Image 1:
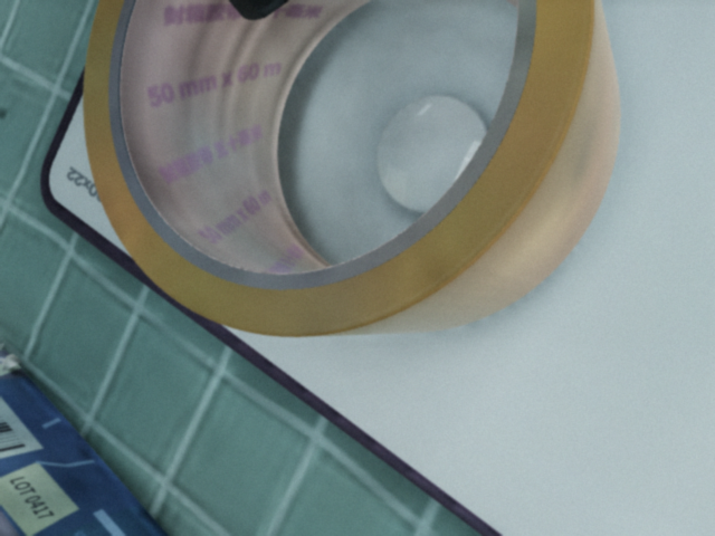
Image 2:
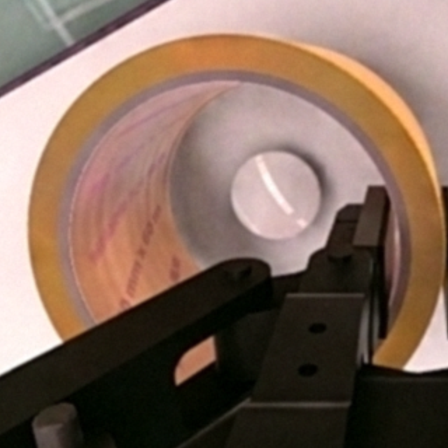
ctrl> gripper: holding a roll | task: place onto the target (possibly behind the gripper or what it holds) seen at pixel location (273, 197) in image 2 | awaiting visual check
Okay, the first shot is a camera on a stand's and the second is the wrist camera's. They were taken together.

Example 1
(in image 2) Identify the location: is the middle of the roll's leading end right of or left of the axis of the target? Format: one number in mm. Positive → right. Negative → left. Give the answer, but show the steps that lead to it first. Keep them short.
Leading end at (286, 196), target at (273, 197)
Gap along the axis ≈ 2.7 mm
Pushed straight on, it lands at (288, 194)
Its miss has a component of 14.9 px right
Scale that way ≈ 3.11 px/mm
Offset = 14.9 / 3.11 = 4.8 mm
Final answer: 4.8
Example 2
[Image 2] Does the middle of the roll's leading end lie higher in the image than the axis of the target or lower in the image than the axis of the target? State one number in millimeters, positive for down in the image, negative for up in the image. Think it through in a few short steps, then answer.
Leading end at (286, 196), target at (273, 197)
Gap along the axis ≈ 2.7 mm
Pushed straight on, it lands at (288, 194)
Its miss has a component of 2.8 px up in the image
Scale that way ≈ 3.07 px/mm
Offset = 2.8 / 3.07 = 0.9 mm
Final answer: -0.9
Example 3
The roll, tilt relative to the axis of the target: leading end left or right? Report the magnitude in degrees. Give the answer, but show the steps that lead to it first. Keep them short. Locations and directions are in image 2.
Leading end at (286, 196)
50 mm back along its center line: (240, 242)
If it were straight, that would be at (240, 239)
The difference has a component of 0.1 px right
At about 4.24 px/mm, that's 0.1 / 4.24 = 0.0 mm
Its tail end leans asin(0.0 / 50) = 0° that way
Final answer: 0°
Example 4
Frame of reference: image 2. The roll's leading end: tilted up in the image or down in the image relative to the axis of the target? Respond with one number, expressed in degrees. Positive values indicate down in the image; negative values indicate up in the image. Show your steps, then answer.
Leading end at (286, 196)
50 mm back along its center line: (240, 242)
If it were straight, that would be at (240, 239)
The difference has a component of 2.2 px down in the image
At about 4.16 px/mm, that's 2.2 / 4.16 = 0.5 mm
Its tail end leans asin(0.5 / 50) = 1° that way, so its leading end points up in the image
Final answer: -1
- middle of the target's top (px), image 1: (426, 151)
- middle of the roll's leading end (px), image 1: (409, 135)
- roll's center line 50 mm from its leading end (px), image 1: (308, 61)
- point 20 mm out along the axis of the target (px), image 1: (395, 130)
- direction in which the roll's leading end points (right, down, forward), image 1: [0.42, 0.08, 0.90]
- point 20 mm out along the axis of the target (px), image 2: (256, 211)
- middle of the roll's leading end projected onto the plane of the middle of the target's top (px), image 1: (413, 138)
